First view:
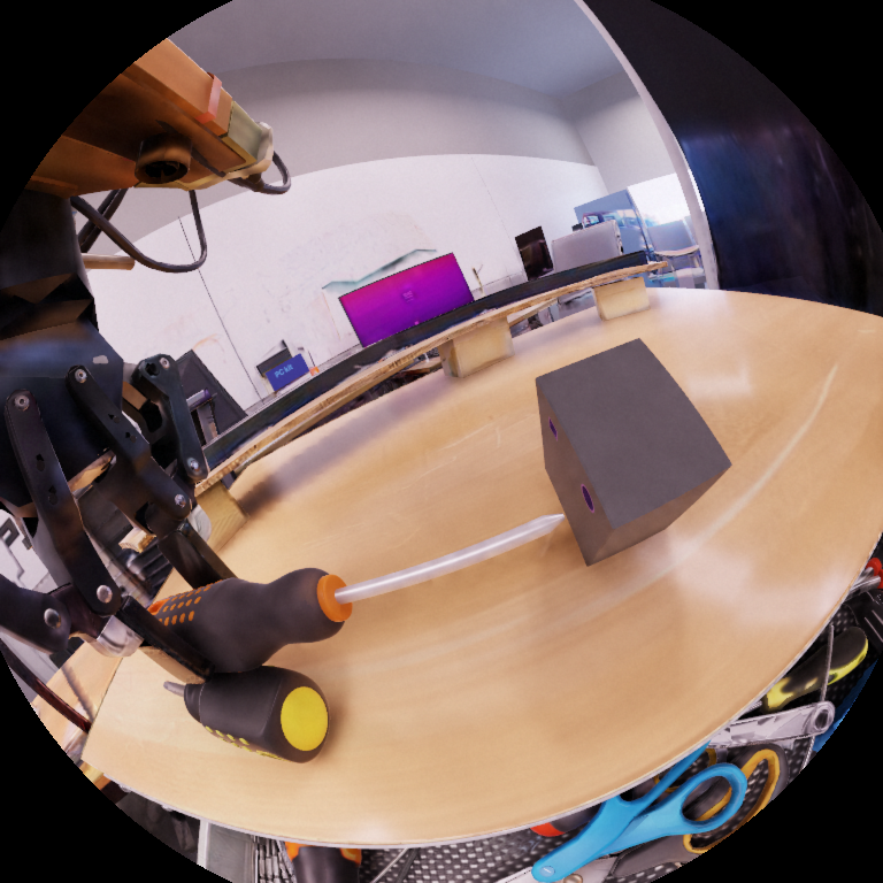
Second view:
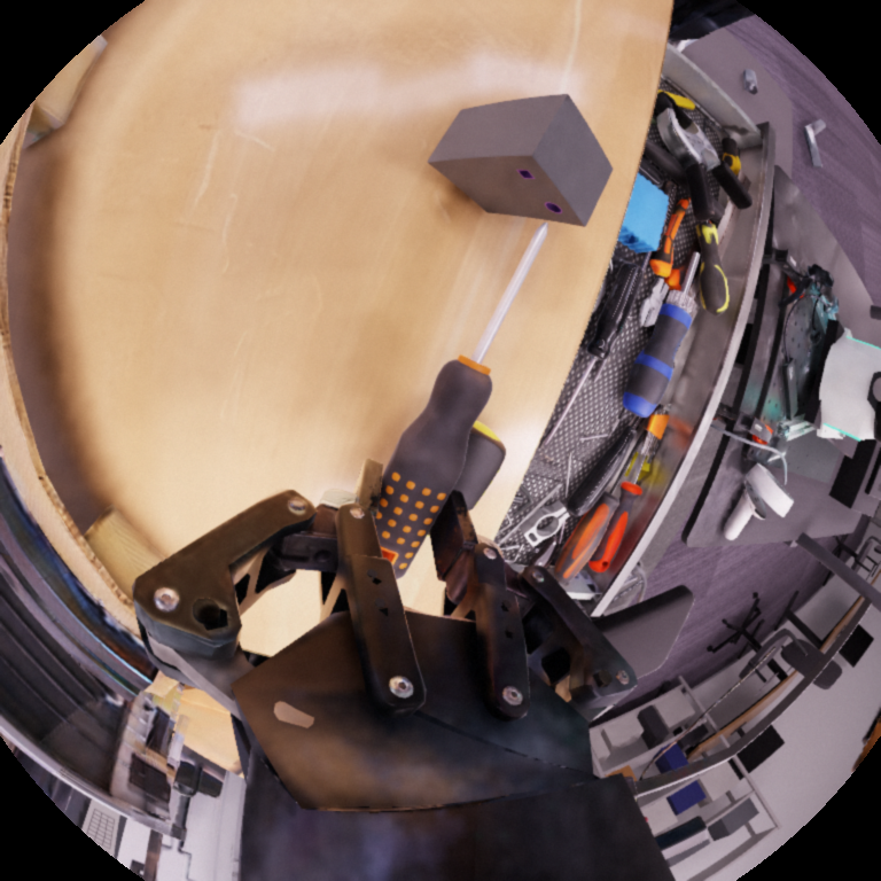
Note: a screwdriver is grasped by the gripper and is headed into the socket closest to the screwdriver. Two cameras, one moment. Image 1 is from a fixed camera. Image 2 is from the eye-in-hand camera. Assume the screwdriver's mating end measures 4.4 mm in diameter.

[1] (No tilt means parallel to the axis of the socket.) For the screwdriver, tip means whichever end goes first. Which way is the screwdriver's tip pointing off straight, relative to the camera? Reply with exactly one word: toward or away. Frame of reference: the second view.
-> toward

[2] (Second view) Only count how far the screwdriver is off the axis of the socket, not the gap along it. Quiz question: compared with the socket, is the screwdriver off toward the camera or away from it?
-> Away from it

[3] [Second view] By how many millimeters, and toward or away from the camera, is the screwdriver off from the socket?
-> 2 mm away from the camera.

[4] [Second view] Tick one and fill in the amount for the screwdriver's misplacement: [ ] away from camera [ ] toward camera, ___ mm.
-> Away from camera, 2 mm
